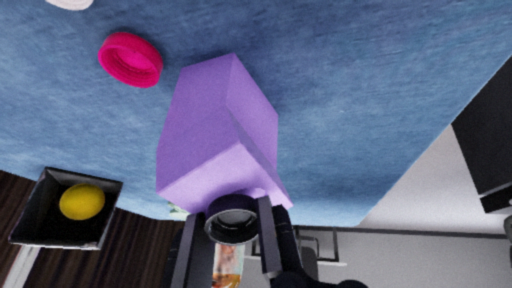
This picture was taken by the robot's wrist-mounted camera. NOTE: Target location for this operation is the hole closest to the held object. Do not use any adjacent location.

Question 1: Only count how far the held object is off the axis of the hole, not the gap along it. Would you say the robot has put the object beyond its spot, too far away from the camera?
No
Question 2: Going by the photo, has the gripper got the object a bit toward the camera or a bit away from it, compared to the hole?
A bit toward the camera, 2.8 mm.
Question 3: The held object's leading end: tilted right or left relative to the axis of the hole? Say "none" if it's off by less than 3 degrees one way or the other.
Right
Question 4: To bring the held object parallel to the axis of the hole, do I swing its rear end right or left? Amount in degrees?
Right, 12 degrees
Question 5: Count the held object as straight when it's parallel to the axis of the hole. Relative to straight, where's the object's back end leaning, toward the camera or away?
It's leaning toward the camera.
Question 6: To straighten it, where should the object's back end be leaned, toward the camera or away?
It should be leaned away from the camera.
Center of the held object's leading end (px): (234, 211)
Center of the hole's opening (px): (243, 205)
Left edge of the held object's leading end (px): (207, 216)
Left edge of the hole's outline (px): (216, 214)
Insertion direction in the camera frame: [-0.30, -0.63, 0.72]
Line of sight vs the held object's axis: 51 degrees
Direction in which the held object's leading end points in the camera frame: [-0.09, -0.57, 0.82]
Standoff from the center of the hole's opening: 3.3 mm
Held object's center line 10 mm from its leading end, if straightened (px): (239, 228)
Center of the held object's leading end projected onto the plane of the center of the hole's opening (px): (233, 206)
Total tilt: 14 degrees
